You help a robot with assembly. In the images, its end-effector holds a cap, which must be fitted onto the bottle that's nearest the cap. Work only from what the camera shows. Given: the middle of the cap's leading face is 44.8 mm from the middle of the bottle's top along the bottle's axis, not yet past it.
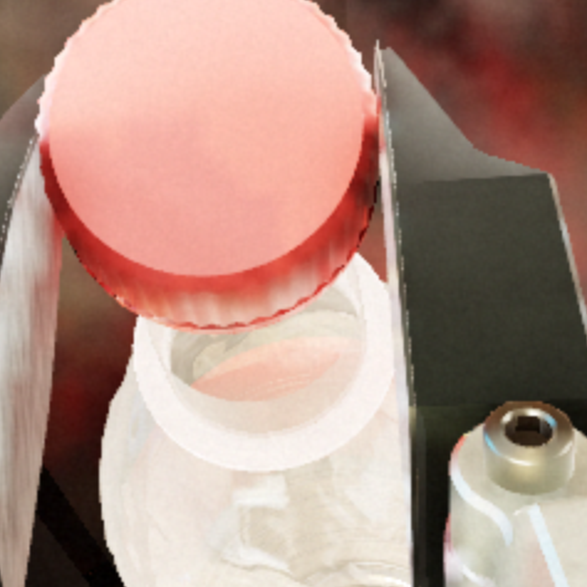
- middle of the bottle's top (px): [263, 339]
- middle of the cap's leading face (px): [217, 179]
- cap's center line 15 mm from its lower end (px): [206, 130]
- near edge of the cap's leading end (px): [260, 329]
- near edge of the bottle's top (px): [299, 461]
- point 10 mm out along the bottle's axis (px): [252, 303]
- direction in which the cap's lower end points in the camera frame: [0.06, 0.32, 0.95]
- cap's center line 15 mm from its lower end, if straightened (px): [192, 94]
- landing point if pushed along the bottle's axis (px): [272, 366]
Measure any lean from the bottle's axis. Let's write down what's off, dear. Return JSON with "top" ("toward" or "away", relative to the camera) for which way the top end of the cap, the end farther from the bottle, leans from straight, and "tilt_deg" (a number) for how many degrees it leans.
{"top": "toward", "tilt_deg": 14.8}
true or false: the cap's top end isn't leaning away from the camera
true
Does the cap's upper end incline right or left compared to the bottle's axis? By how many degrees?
right, 1.1 deg
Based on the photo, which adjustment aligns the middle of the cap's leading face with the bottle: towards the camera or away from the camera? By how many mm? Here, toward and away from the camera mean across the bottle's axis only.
away, 3.8 mm
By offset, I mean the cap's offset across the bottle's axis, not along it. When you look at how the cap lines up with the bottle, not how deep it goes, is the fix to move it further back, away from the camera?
Yes
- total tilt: 14.9 deg
